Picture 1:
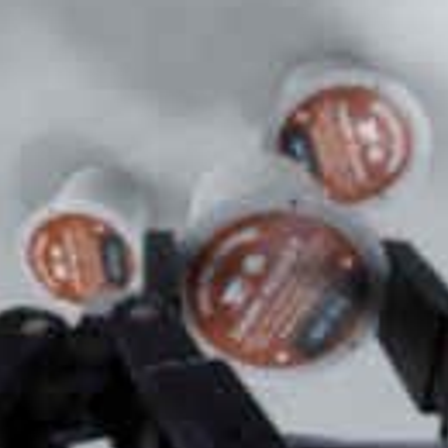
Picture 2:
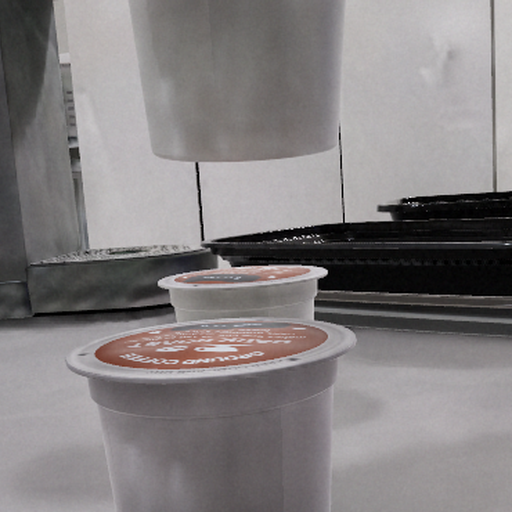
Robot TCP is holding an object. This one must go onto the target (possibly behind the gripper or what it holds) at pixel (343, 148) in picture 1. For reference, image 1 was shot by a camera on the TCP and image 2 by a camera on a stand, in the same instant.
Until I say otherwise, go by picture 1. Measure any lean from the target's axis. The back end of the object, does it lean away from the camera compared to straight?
No
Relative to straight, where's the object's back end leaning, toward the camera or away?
It's leaning toward the camera.
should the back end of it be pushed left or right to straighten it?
left
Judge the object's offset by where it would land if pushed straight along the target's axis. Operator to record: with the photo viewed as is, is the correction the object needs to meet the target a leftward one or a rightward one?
Rightward
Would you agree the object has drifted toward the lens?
No
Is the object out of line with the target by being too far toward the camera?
No
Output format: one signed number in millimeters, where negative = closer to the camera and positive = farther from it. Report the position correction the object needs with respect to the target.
-3
